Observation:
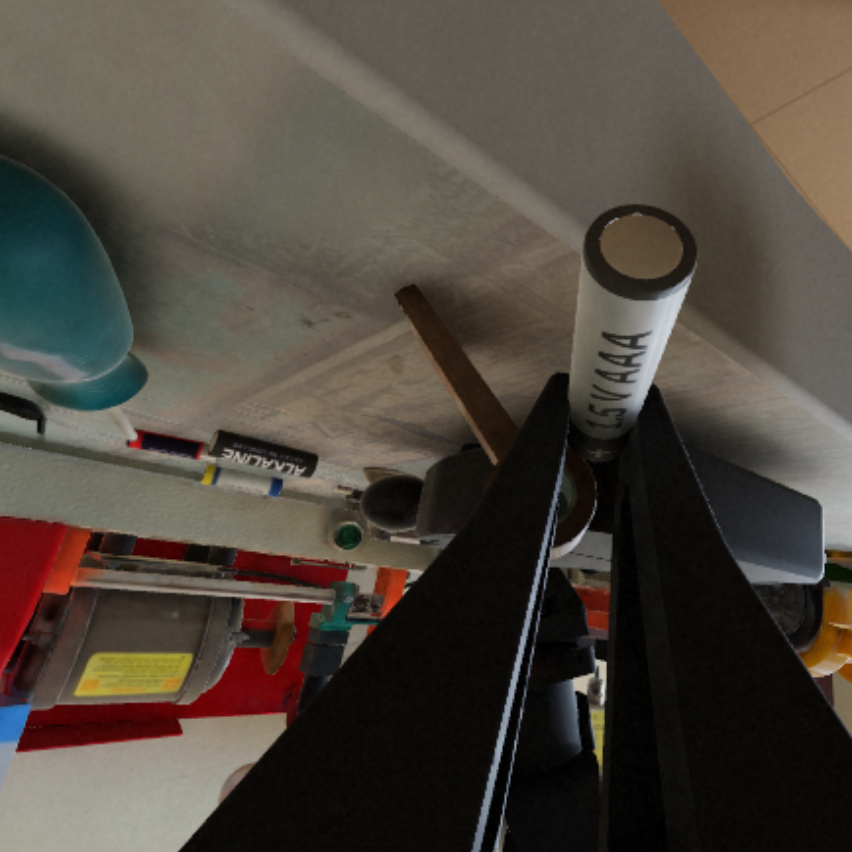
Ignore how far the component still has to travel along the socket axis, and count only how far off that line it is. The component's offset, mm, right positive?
8.9 mm
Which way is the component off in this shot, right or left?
It's off to the right.
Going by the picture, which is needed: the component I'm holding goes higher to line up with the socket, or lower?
lower
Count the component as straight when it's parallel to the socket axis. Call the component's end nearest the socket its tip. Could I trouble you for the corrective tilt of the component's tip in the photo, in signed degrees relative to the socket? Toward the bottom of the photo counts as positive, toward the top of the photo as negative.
-7°
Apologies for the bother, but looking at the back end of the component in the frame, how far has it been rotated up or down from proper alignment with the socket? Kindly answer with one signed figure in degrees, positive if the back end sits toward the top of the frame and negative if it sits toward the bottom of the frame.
+7°
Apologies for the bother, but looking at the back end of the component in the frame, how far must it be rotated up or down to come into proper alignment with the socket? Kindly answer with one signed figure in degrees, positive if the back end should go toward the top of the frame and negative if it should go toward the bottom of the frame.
-7°
